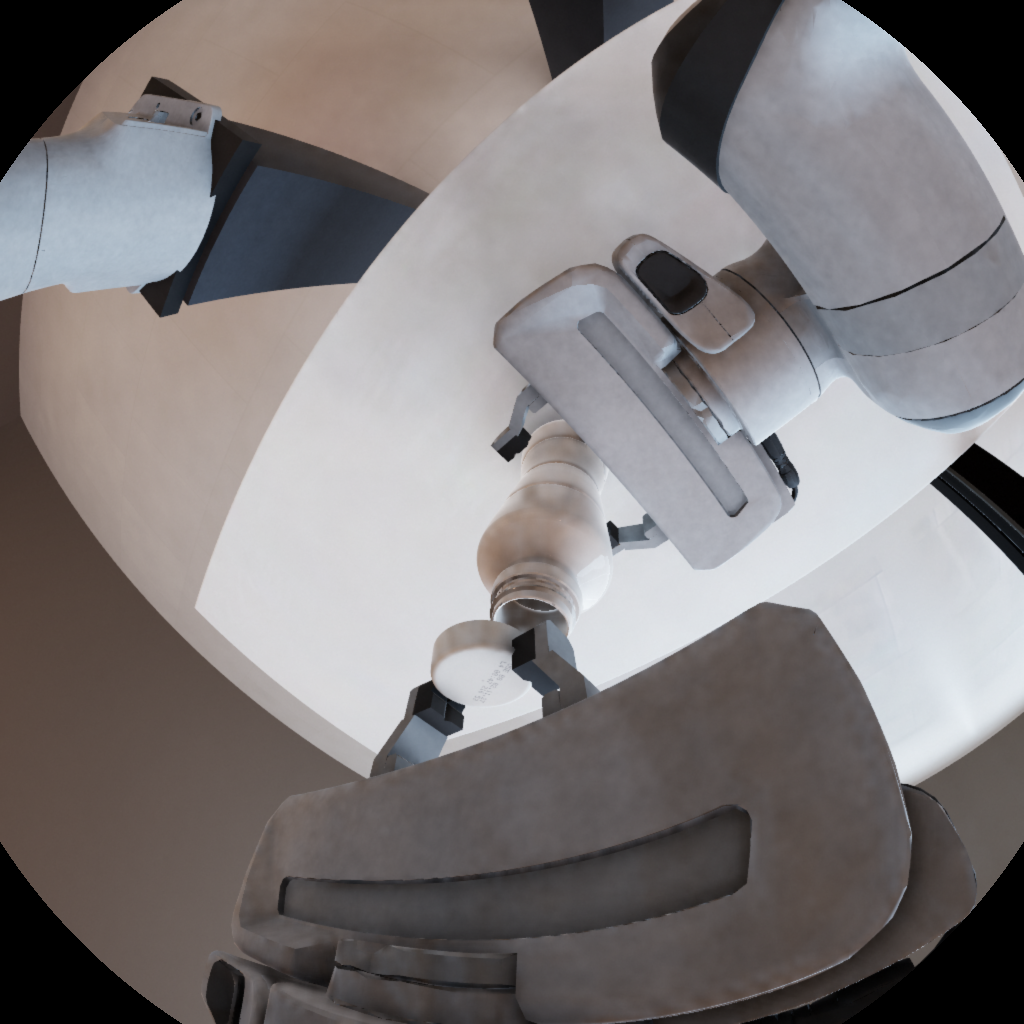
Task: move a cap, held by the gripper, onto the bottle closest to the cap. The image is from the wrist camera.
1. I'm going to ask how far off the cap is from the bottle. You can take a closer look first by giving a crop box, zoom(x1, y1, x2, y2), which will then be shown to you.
zoom(400, 520, 630, 750)
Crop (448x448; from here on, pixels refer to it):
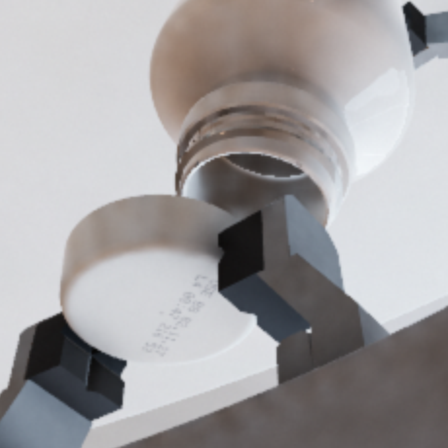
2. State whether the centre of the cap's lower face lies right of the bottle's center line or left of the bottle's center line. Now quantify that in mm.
15.3 mm left
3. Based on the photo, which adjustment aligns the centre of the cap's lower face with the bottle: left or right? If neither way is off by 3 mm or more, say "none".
right
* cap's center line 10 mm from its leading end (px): (160,300)
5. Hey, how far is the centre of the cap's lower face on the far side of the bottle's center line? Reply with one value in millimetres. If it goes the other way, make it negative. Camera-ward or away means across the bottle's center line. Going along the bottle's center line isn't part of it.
3.7
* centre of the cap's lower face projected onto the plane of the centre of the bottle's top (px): (182,199)
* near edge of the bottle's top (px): (272,151)
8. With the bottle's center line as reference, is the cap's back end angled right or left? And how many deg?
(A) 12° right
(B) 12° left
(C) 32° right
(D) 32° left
A
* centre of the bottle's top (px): (254,206)
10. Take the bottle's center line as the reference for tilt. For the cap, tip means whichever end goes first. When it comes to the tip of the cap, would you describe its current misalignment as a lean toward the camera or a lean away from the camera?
Away
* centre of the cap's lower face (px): (161,262)
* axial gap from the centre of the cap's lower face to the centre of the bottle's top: 18.0 mm
